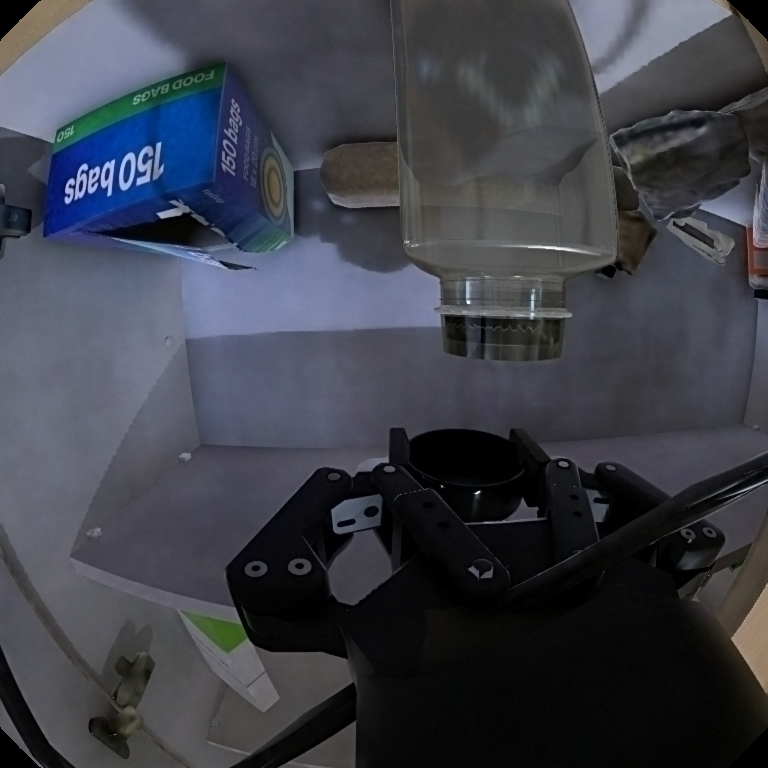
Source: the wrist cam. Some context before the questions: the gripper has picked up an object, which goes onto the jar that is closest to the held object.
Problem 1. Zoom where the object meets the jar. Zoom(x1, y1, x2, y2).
zoom(260, 230, 610, 580)
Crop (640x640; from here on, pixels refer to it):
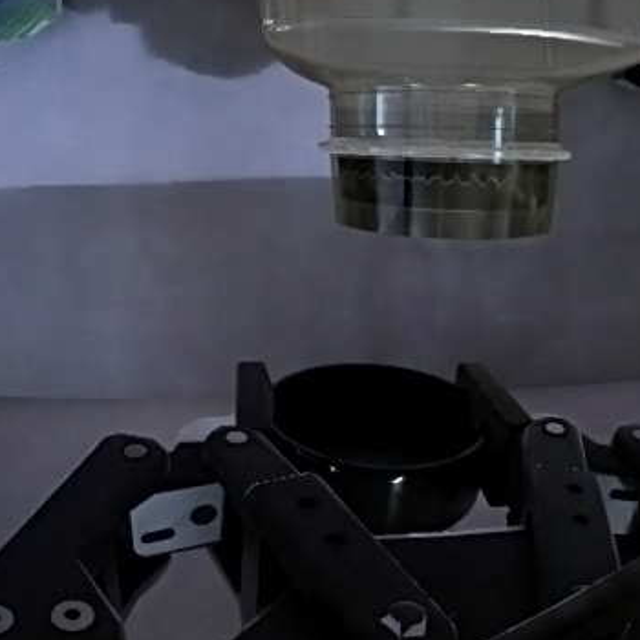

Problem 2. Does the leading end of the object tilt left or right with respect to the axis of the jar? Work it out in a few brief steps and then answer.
Leading end at [377, 407]
10 mm back along its center line: [372, 444]
If it were straight, that would be at [374, 445]
The difference has a component of 2.2 px left
At about 4.17 px/mm, that's 2.2 / 4.17 = 0.5 mm
Its back end leans asin(0.5 / 10) = 3° that way, so its leading end points right
So: Right

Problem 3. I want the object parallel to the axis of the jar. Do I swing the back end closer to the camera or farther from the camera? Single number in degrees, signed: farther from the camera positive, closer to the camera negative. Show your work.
Leading end at [377, 407]
10 mm back along its center line: [372, 444]
If it were straight, that would be at [374, 445]
The difference has a component of 0.7 px farther from the camera
At about 1.94 px/mm, that's 0.7 / 1.94 = 0.4 mm
Its back end leans asin(0.4 / 10) = 2° that way, so its leading end points closer to the camera
So: -2

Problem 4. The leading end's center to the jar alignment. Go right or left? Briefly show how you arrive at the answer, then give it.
Leading end at [377, 407], jar at [443, 221]
Gap along the axis ≈ 42.7 mm
Pushed straight on, it lands at [384, 223]
Its miss has a component of 59.3 px left
Scale that way ≈ 4.54 px/mm
Offset = 59.3 / 4.54 = 13.1 mm
So: Right

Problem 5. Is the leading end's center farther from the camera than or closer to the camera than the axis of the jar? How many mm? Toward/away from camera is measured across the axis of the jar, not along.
Hard to tell from this view: somewhere between 16.0 mm closer and 4.0 mm closer. A closer look or another angle would help.
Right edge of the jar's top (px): [550, 226]
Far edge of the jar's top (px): [439, 208]
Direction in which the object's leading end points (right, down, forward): [0.02, -0.96, -0.28]
